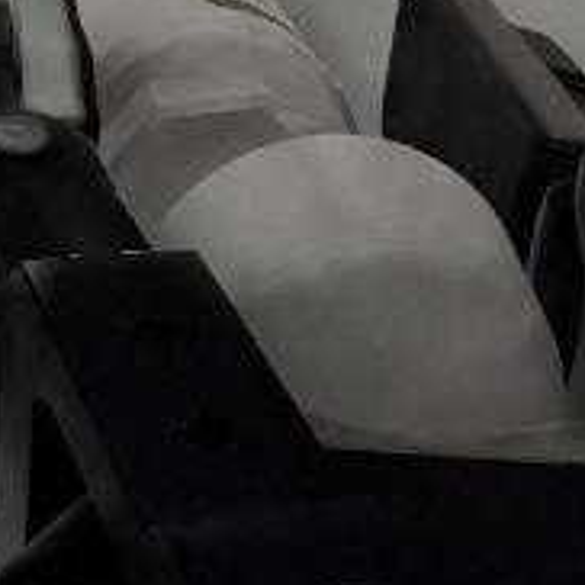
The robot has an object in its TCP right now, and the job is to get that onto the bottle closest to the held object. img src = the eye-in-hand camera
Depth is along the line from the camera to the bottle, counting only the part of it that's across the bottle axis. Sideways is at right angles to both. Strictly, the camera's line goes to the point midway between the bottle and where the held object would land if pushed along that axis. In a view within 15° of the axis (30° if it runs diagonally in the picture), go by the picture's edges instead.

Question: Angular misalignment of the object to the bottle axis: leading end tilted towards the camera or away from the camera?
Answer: towards
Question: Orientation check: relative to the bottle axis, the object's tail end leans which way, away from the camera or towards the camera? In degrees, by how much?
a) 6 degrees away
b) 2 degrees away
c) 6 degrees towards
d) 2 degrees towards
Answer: a
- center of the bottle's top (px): (224, 227)
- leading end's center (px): (321, 331)
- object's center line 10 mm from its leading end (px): (353, 399)
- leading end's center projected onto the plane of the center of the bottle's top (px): (248, 214)
